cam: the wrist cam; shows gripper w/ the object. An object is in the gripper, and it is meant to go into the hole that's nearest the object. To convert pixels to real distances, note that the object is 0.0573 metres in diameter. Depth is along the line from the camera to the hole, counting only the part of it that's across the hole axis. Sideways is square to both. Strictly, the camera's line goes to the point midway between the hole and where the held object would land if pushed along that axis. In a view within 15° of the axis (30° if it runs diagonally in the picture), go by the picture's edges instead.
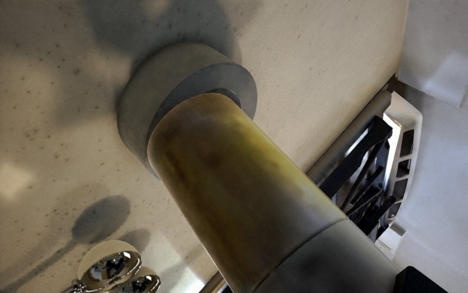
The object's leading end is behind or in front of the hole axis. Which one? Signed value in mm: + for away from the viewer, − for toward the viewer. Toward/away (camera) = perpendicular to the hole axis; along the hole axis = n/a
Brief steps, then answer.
Leading end at (194, 135), hole at (207, 129)
Gap along the axis ≈ 15.2 mm
Pushed straight in, it lands at (178, 121)
Its miss has a component of 26.8 px toward the viewer
Scale that way ≈ 1.04 px/mm
Offset = 26.8 / 1.04 = 25.8 mm
Final answer: -25.8

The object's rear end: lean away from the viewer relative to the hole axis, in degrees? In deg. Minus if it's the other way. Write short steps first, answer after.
Leading end at (194, 135)
50 mm back along its center line: (246, 199)
If it were straight, that would be at (256, 189)
The difference has a component of 0.2 px toward the viewer
At about 0.87 px/mm, that's 0.2 / 0.87 = 0.2 mm
Its rear end leans asin(0.2 / 50) = 0° that way
Final answer: 0

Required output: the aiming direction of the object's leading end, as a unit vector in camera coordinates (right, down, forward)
[-0.56, -0.64, 0.53]

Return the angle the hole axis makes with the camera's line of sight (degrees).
53°

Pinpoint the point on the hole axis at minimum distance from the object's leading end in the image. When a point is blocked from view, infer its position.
(222, 141)

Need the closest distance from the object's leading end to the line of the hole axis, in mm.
27.0 mm
